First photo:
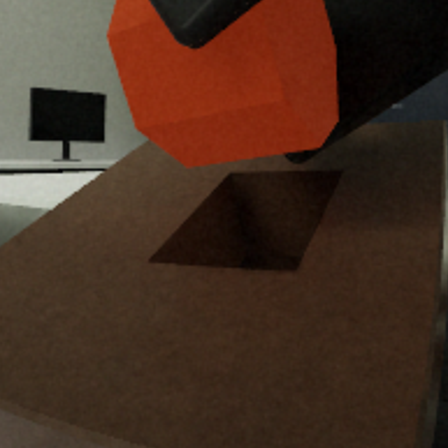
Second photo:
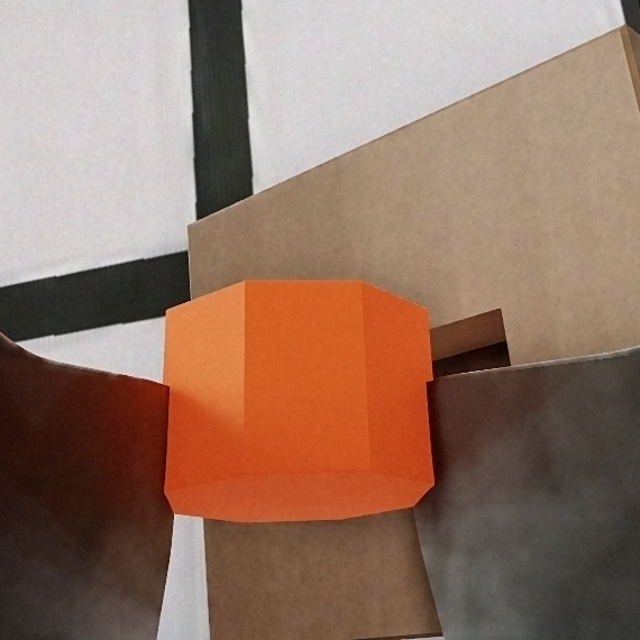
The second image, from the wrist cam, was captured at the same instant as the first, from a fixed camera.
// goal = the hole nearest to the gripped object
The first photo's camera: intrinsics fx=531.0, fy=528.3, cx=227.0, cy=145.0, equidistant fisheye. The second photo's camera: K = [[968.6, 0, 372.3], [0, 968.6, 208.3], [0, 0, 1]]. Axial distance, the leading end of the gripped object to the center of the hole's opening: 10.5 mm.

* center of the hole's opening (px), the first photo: (256, 211)
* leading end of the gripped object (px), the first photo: (264, 143)
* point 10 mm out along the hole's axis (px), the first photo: (244, 150)
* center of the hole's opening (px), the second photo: (418, 412)
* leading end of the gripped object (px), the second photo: (376, 429)
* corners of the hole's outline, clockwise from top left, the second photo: (326, 360), (500, 307), (529, 474), (341, 509)
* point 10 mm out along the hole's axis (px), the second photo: (371, 408)
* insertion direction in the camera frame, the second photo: [0.63, 0.21, 0.75]
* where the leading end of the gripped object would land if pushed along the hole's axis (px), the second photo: (426, 432)
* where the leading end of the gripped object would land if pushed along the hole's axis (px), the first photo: (275, 209)
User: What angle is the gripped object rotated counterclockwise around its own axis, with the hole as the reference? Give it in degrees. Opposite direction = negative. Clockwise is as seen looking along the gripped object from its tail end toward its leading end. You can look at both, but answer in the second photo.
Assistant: 0
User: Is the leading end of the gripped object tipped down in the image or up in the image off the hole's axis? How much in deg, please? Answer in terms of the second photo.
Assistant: down, 7°
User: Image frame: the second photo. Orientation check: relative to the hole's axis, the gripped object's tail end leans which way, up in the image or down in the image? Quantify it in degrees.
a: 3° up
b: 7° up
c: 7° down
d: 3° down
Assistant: b
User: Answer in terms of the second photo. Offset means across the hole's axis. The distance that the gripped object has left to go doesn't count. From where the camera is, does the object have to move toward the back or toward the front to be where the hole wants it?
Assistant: back
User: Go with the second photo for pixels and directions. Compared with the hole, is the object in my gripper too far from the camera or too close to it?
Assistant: It's too close to the camera.
